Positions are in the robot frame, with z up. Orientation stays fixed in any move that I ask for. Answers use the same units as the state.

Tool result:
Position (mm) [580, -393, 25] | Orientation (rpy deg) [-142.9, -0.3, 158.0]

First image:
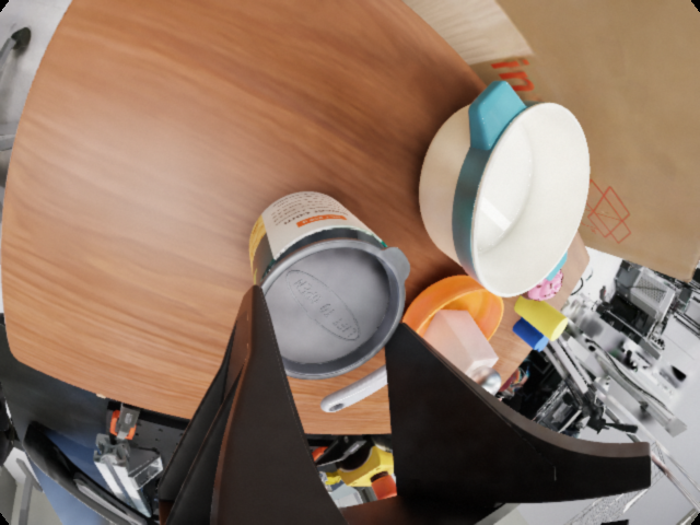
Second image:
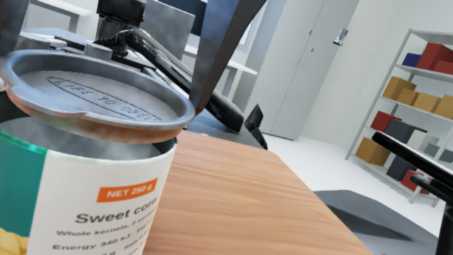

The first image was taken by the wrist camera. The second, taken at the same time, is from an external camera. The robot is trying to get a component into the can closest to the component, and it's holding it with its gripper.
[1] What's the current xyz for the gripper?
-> [580, -393, 25]
